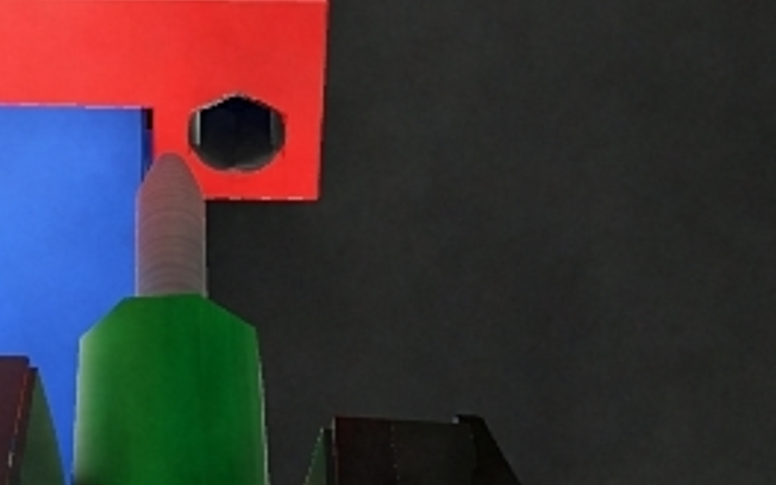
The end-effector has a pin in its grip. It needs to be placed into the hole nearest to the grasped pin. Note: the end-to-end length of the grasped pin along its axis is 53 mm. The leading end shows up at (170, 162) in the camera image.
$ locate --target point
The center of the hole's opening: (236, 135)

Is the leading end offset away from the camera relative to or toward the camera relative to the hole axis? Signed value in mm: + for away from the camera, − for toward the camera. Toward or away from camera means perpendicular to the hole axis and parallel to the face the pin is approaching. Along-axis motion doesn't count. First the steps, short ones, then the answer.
Leading end at (170, 162), hole at (236, 135)
Gap along the axis ≈ 7.6 mm
Pushed straight in, it lands at (171, 111)
Its miss has a component of 23.7 px toward the camera
Scale that way ≈ 8.28 px/mm
Offset = 23.7 / 8.28 = 2.9 mm
Answer: -2.9

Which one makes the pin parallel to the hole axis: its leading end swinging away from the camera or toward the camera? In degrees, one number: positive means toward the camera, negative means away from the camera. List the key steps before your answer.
Leading end at (170, 162)
30 mm back along its center line: (171, 408)
If it were straight, that would be at (166, 407)
The difference has a component of 1.1 px away from the camera
At about 9.17 px/mm, that's 1.1 / 9.17 = 0.1 mm
Its tail end leans asin(0.1 / 30) = 0° that way
Answer: 0
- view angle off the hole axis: 38°
